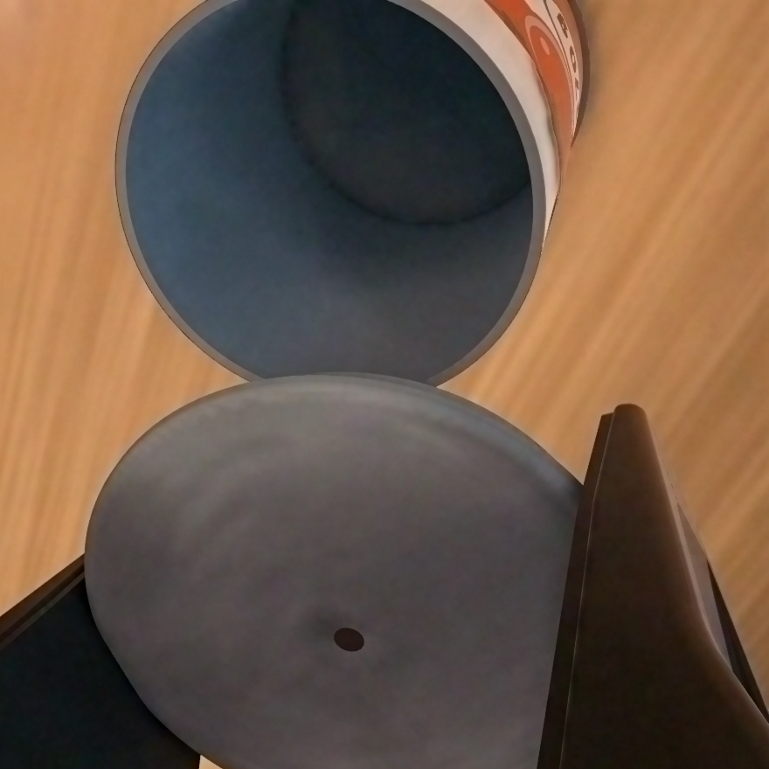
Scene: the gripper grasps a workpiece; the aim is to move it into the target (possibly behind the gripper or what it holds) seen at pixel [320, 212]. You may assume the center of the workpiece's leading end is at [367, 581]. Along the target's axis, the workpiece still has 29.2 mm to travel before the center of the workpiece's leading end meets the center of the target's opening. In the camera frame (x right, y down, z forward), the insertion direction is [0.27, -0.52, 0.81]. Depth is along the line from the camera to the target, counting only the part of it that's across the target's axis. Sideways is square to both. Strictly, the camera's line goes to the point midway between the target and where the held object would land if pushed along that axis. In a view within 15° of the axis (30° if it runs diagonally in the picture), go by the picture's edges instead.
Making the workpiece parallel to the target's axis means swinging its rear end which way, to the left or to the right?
Left
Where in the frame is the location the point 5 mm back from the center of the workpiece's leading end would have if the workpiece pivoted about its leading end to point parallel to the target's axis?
[353, 619]
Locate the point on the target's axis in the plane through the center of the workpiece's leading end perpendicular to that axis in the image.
[219, 339]
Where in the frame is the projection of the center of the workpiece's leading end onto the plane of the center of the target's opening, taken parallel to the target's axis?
[429, 413]
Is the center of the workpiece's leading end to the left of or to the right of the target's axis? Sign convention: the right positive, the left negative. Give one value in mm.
19.8
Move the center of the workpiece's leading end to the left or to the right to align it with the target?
Left
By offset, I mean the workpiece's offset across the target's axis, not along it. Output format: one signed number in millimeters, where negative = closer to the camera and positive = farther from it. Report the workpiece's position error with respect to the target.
14.7
